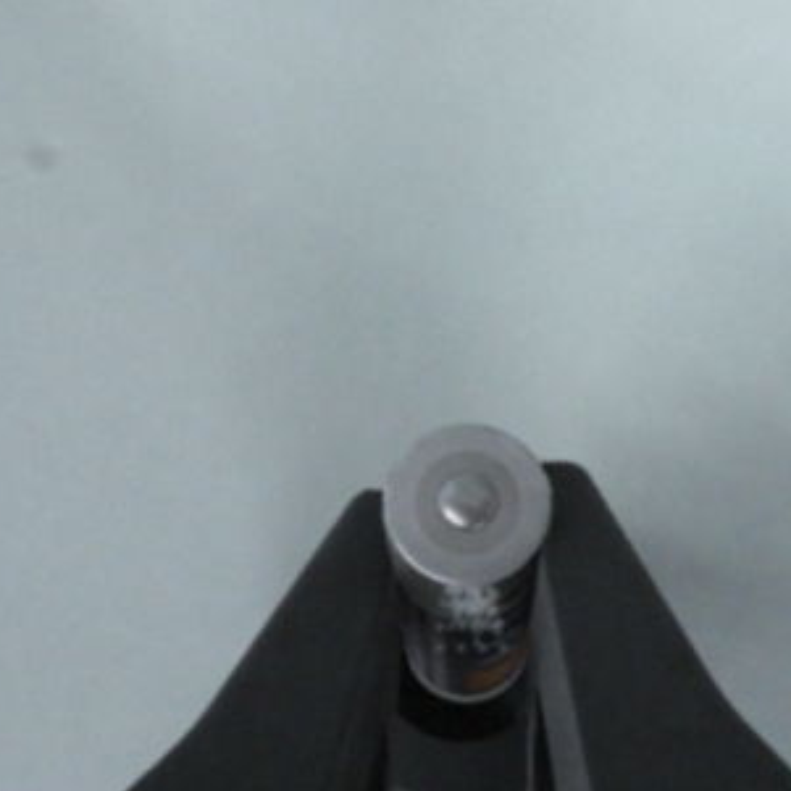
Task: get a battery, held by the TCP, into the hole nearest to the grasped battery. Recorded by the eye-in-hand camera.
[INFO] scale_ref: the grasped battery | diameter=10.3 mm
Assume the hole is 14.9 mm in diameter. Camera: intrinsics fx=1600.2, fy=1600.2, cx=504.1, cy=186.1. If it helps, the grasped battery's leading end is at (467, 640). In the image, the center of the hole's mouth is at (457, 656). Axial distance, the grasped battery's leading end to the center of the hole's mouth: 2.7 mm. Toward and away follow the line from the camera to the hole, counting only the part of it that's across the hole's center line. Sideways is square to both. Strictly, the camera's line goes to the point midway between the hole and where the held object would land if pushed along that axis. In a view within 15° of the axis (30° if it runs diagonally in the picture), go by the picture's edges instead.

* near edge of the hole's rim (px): (424, 732)
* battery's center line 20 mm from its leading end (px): (467, 588)
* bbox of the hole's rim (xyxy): [371, 577, 542, 741]
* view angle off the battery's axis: 11°
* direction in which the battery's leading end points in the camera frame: [-0.02, 0.45, 0.89]
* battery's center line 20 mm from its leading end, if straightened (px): (520, 520)

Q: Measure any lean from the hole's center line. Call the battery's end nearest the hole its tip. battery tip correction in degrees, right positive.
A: -4

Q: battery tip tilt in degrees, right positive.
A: 4

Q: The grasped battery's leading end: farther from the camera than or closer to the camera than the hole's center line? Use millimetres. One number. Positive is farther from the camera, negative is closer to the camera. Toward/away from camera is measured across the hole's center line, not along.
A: 0.2

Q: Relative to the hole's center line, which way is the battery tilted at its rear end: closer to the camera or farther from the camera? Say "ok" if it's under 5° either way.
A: closer

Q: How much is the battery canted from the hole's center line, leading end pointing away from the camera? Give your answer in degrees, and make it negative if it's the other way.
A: 19
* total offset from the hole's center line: 0.3 mm
